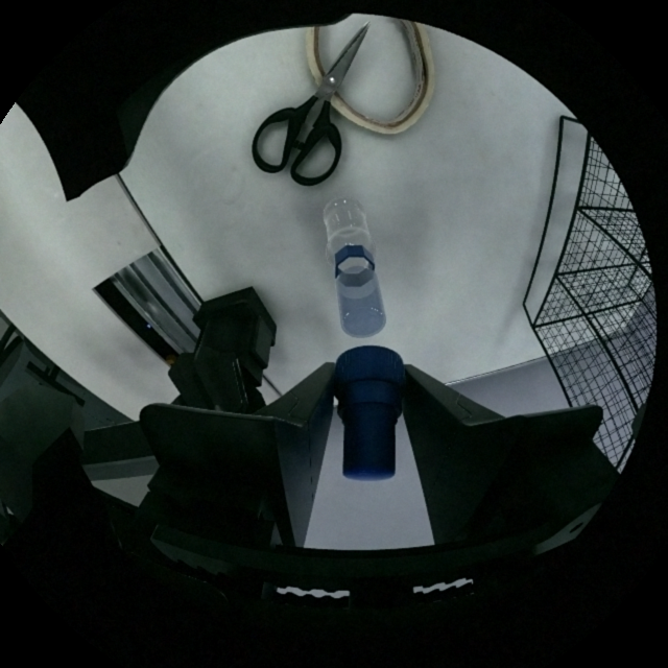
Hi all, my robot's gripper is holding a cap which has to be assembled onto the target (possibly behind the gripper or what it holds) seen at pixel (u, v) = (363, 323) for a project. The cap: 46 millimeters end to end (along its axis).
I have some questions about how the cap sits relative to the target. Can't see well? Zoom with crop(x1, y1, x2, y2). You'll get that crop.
crop(250, 290, 510, 550)
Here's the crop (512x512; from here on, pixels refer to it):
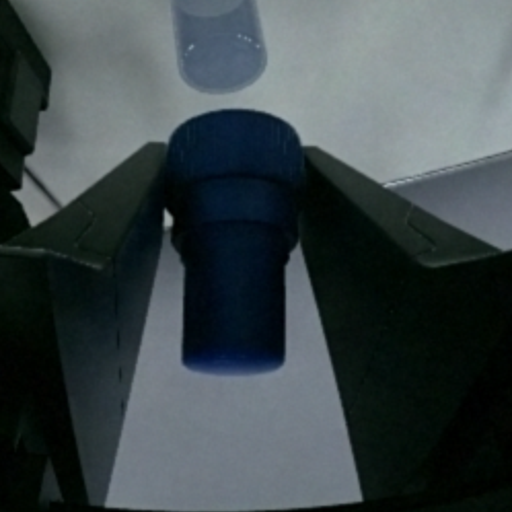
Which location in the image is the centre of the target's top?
(223, 66)
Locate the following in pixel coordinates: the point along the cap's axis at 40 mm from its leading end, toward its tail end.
(233, 340)
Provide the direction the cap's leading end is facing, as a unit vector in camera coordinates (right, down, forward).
[0.07, -0.76, 0.65]
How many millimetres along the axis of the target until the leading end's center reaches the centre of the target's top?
19.3 mm
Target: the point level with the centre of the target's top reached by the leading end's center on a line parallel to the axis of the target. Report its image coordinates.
(223, 79)
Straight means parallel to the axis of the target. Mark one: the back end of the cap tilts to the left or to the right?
left
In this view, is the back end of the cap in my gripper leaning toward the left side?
Yes
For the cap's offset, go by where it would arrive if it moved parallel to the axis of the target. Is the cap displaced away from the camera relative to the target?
Yes
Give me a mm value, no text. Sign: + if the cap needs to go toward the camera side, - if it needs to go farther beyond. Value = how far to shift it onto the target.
4.4
